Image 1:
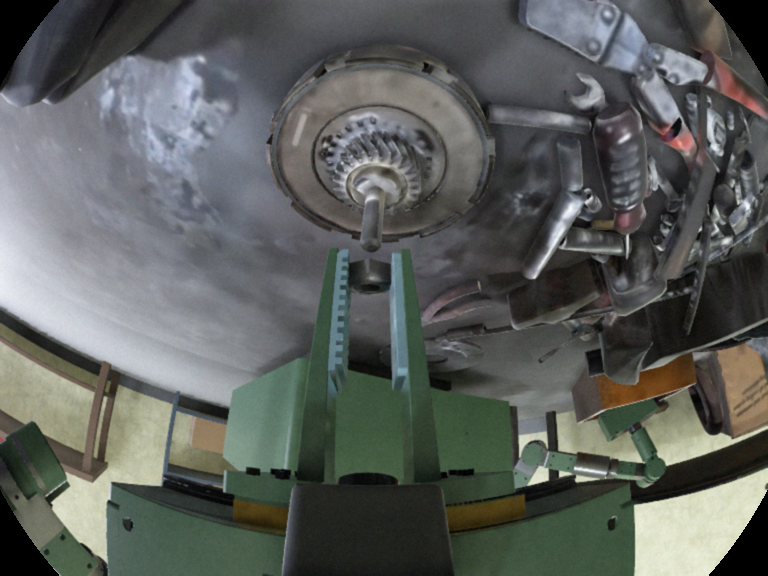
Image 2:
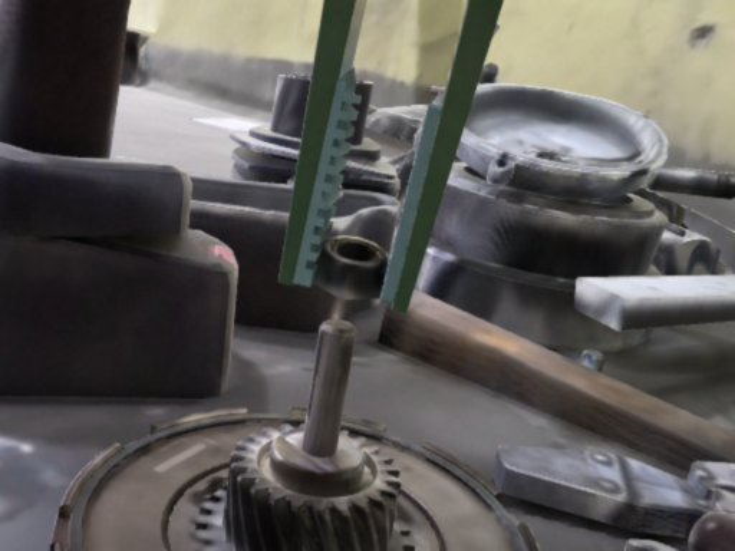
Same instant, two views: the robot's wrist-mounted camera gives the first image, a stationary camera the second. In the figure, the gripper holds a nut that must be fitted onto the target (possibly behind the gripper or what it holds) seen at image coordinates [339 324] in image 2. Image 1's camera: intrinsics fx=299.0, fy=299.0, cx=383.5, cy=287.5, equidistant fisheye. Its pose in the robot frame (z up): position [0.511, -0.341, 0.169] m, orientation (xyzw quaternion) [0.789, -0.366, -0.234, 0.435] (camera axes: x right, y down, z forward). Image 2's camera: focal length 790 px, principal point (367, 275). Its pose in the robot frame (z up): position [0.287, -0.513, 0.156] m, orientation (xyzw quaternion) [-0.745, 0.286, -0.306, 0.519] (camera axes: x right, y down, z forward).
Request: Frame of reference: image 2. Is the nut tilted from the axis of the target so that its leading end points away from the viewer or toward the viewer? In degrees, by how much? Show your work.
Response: If it were straight, the nut would be seen about 73° from end-on
It's seen about 62° from end-on
Its rear end leans 73 - 62 = 11° toward the viewer, so its leading end points away from the viewer
So: 11 degrees away

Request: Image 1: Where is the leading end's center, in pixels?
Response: (369, 268)

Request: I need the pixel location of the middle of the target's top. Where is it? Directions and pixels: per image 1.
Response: (370, 247)

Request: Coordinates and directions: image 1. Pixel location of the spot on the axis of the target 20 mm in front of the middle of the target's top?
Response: (366, 288)

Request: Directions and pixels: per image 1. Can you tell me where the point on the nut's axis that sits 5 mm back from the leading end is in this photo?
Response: (369, 280)

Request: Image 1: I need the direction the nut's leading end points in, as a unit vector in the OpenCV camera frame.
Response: [-0.01, -0.94, 0.33]

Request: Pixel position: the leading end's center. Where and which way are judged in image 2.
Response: (348, 281)

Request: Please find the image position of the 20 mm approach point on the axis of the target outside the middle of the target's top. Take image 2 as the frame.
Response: (351, 246)

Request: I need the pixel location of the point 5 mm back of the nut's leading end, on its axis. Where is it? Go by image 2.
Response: (352, 263)

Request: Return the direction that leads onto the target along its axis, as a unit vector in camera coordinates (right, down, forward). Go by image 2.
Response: [-0.16, 0.95, 0.27]

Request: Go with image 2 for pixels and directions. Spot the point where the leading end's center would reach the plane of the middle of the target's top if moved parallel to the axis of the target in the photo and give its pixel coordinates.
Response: (341, 324)

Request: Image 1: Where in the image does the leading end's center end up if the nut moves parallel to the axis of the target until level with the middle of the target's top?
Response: (371, 246)

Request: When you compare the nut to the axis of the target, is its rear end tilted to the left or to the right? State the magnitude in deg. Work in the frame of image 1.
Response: 4 degrees right

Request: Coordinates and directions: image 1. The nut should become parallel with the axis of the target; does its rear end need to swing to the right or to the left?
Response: Left
